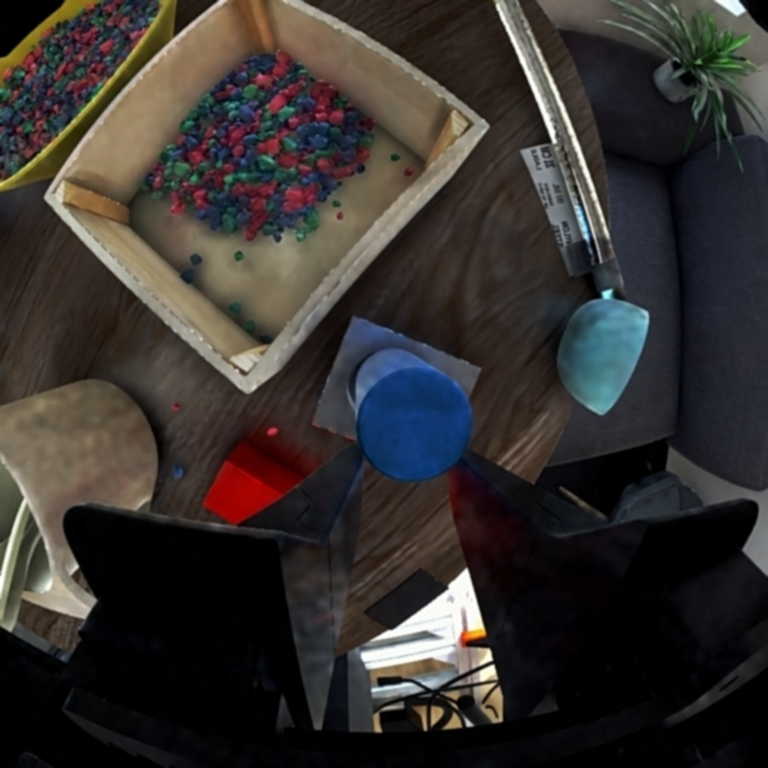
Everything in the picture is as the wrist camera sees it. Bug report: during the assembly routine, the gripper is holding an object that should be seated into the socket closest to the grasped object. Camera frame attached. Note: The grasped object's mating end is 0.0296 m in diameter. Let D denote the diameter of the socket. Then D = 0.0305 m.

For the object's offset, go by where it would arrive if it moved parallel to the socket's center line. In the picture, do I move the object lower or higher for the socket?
Move it lower in the picture.
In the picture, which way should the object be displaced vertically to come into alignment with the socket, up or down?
Down
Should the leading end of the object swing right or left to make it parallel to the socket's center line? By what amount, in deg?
0°
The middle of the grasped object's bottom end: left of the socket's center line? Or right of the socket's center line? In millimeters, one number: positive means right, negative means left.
3
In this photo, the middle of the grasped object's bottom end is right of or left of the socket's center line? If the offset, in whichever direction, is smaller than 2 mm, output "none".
right
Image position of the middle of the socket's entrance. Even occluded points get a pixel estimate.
(384, 389)
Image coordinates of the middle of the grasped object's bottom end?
(392, 385)
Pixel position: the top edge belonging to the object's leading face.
(393, 348)
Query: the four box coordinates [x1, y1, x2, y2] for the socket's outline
[347, 351, 421, 425]
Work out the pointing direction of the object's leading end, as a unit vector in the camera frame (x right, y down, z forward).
[-0.07, -0.16, 0.98]
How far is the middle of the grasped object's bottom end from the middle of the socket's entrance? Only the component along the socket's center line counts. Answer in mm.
Can't tell exactly when looking along the axis: probably 0 to 11 mm. A side view would help.
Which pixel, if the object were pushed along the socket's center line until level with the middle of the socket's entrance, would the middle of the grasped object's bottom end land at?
(392, 384)
